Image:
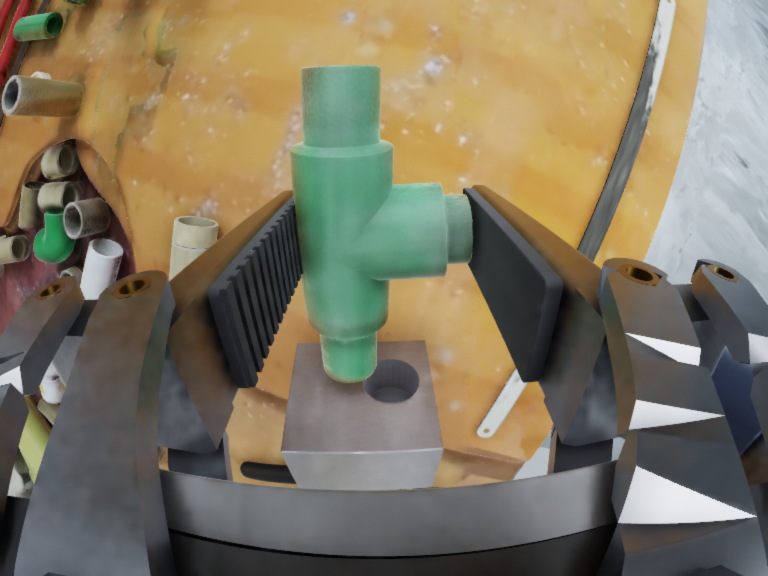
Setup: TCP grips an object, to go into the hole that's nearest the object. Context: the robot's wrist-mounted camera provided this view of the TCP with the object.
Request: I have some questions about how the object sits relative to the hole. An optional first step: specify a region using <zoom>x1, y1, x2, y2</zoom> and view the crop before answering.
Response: <zoom>200, 170, 530, 500</zoom>
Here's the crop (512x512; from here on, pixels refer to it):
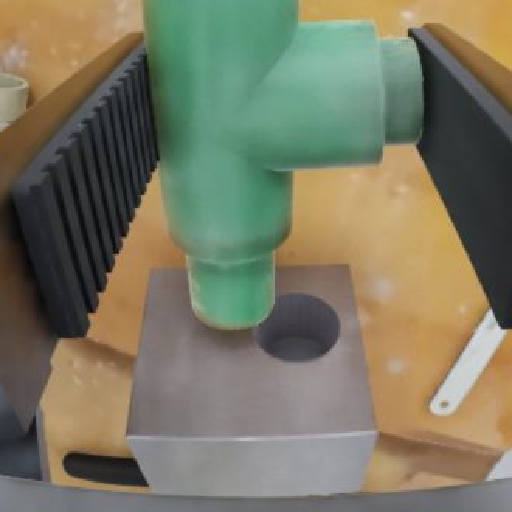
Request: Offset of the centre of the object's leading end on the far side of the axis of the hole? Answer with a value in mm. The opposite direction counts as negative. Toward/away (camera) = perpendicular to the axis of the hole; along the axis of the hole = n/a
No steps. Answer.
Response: -4
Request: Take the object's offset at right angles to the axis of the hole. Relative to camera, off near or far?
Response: Near
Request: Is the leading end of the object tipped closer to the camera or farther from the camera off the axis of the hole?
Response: closer
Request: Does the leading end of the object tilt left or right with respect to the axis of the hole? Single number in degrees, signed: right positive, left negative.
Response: -1
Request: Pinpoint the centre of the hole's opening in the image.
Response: (296, 326)
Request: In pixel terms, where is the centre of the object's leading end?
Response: (232, 301)
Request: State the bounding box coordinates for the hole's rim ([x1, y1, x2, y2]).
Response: [252, 293, 340, 362]
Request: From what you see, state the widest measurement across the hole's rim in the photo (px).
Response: 88 px
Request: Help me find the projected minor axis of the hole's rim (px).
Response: 68 px
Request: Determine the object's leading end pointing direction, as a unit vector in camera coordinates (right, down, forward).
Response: [-0.01, 0.83, 0.56]
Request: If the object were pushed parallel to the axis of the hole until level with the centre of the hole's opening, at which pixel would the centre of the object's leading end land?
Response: (236, 340)
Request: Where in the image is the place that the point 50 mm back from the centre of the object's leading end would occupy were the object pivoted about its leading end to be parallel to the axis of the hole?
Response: (218, 123)
